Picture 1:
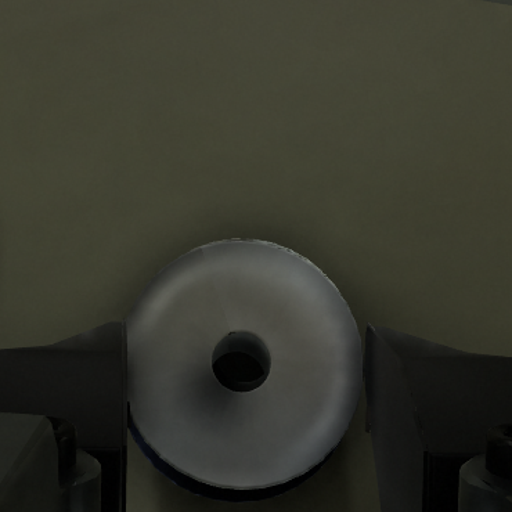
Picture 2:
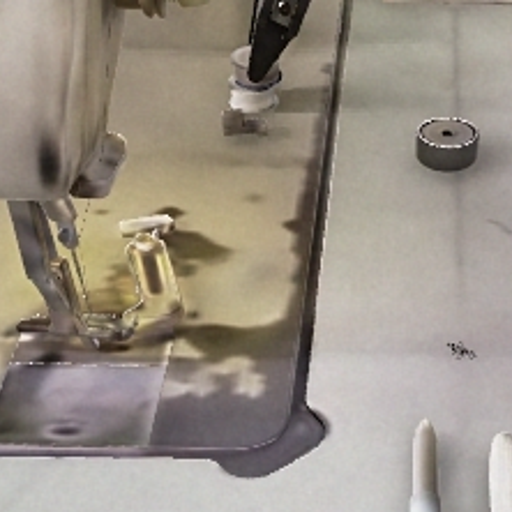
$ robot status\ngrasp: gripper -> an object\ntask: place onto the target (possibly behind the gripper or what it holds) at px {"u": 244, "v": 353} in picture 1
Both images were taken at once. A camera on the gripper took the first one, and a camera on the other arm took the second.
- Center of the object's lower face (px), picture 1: (236, 381)
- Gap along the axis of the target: 2 mm
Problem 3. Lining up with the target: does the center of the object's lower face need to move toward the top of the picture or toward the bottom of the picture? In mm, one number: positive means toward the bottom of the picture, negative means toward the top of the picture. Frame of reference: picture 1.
-3
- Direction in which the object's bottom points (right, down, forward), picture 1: [-0.01, 0.42, 0.91]
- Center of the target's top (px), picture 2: (252, 81)
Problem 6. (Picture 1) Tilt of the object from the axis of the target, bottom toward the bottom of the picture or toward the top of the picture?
Down
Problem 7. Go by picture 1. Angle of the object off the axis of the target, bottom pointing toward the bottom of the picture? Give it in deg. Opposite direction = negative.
2
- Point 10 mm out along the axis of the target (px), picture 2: (249, 60)
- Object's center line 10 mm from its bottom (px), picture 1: (241, 362)
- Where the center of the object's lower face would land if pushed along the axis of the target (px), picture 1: (235, 384)
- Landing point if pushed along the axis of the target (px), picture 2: (258, 81)
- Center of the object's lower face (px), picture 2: (258, 77)
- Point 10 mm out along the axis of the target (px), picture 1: (251, 337)
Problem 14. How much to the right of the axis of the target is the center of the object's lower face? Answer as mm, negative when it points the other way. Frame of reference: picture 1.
-1
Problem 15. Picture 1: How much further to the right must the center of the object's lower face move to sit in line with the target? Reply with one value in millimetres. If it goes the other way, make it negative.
1
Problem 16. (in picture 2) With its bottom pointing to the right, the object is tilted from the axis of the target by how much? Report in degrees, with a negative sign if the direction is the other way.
2
